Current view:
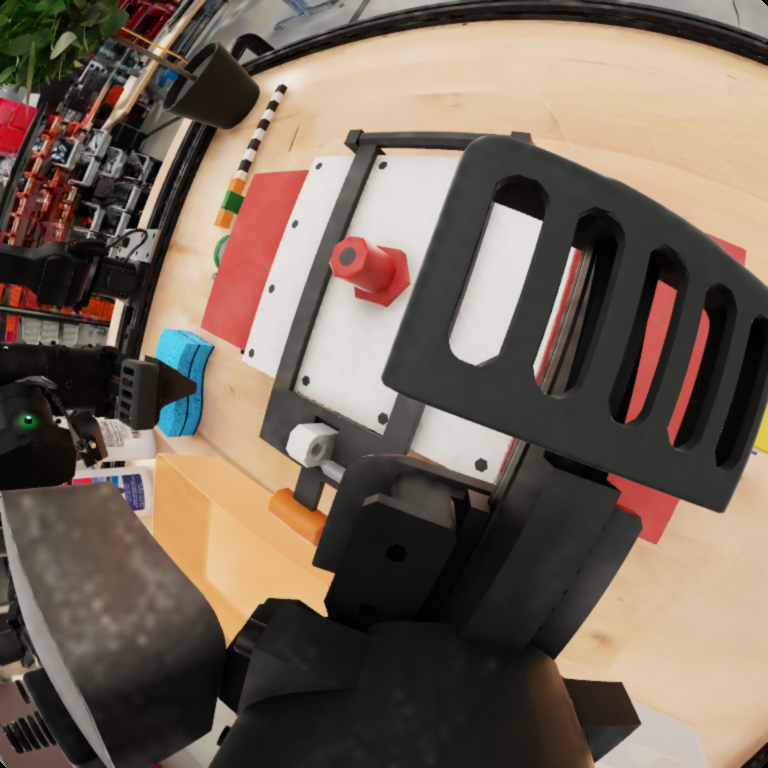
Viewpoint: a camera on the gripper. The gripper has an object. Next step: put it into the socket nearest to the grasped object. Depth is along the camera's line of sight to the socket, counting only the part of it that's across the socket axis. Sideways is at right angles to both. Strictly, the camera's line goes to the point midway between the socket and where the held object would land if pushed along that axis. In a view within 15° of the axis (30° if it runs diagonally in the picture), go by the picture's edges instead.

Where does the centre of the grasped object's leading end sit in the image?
[321, 462]

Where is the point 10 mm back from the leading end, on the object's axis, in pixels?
[338, 473]

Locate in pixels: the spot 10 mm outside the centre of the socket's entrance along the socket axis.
[335, 461]

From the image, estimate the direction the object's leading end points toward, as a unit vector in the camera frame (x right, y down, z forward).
[-0.80, -0.34, 0.49]

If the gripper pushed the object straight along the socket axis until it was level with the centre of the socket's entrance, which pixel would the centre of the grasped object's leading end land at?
[315, 459]

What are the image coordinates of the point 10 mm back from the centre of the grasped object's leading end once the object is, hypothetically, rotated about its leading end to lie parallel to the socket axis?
[338, 473]

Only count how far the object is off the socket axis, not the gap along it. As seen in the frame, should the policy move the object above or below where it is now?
Above

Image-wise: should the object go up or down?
Up
